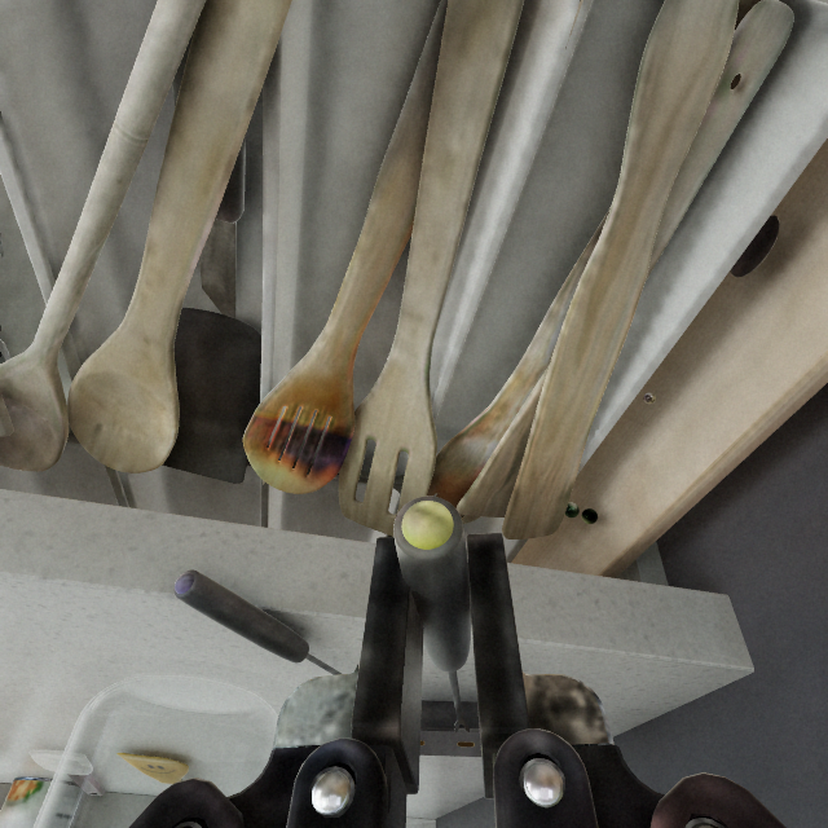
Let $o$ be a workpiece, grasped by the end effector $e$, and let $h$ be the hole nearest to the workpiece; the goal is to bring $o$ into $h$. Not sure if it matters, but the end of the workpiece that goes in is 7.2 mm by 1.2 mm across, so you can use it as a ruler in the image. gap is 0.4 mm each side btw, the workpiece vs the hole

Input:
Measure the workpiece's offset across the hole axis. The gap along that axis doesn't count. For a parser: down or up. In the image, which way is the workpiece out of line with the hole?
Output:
up
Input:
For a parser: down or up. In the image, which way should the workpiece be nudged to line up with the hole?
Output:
down
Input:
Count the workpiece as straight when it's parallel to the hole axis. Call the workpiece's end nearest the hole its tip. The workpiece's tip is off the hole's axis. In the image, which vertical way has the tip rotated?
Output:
Down
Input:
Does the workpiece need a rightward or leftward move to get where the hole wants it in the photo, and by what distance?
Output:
Rightward, 1.5 mm
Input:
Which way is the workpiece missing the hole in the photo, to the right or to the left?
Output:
It's missing it to the left.
